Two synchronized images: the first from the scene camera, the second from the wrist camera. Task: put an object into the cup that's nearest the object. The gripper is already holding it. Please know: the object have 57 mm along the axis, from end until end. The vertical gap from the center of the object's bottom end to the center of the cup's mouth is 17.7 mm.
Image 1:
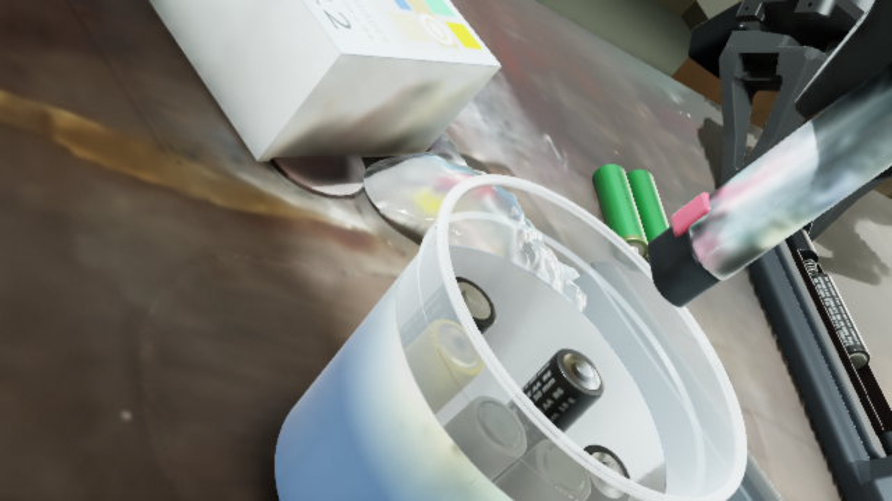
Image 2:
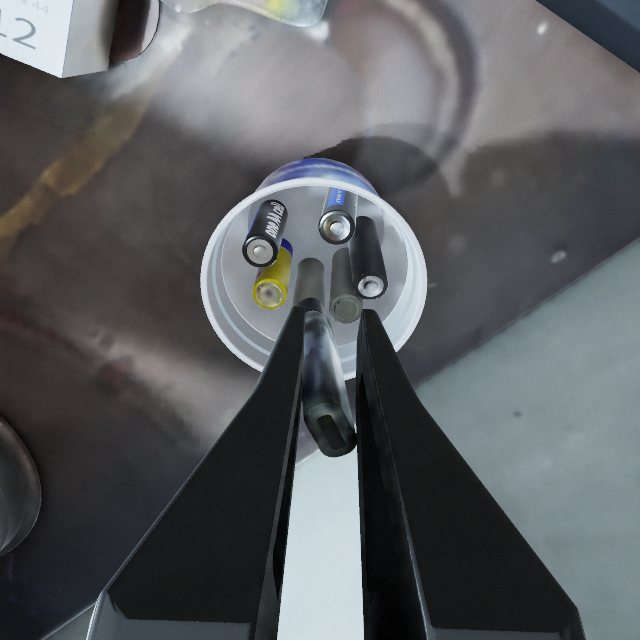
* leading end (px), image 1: (663, 275)
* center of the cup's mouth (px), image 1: (601, 326)
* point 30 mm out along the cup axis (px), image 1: (709, 232)
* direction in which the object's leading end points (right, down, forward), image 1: [-0.67, 0.56, 0.49]
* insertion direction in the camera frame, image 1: [-0.60, 0.62, 0.50]
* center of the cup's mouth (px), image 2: (313, 292)
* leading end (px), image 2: (313, 318)
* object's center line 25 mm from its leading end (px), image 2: (320, 359)
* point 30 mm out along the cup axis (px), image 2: (312, 334)
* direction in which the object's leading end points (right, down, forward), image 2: [-0.08, -0.48, 0.88]
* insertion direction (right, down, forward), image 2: [0.01, -0.48, 0.88]
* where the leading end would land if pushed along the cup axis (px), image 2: (314, 294)
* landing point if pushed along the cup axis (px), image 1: (601, 329)
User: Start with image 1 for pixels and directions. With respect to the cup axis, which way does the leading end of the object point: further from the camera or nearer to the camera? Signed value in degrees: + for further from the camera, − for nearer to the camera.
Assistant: -1.4
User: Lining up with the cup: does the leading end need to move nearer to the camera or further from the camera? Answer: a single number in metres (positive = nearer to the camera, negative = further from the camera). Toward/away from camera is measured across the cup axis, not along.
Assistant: -0.0009
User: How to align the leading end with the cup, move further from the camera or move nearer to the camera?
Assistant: further
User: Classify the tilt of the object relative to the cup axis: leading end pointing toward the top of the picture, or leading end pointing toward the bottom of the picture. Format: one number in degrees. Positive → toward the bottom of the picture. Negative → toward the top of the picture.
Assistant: -5.0
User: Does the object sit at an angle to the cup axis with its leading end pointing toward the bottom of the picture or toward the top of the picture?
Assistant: up
